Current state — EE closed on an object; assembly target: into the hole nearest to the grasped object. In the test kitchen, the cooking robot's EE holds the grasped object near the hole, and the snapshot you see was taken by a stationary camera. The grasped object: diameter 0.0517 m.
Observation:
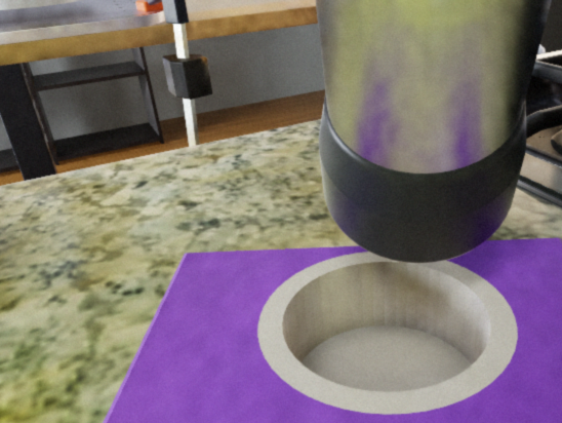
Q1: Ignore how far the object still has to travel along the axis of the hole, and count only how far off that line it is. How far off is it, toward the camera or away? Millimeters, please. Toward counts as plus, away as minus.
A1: -22.6 mm
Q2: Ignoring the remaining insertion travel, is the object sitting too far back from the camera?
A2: Yes.
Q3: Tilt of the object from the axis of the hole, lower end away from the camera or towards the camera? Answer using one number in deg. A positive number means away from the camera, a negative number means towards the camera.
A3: +32
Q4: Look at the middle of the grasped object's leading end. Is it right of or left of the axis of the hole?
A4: right
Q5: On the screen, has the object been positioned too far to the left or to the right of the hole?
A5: It has been positioned too far to the right.
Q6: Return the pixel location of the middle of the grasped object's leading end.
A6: (416, 182)
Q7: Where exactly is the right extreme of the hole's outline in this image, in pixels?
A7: (489, 318)
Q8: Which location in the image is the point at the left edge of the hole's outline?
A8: (283, 313)
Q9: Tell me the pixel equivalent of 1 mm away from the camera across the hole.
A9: 2.3
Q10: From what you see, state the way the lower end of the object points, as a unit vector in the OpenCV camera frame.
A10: [0.10, 0.47, 0.88]
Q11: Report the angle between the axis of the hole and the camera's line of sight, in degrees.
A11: 52°
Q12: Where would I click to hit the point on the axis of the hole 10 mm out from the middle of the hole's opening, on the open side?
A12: (383, 285)
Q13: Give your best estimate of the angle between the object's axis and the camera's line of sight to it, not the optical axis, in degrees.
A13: 35°
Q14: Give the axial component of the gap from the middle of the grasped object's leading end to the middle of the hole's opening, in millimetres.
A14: 29.5 mm
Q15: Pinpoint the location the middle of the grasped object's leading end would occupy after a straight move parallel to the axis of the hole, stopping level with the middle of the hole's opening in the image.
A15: (414, 271)
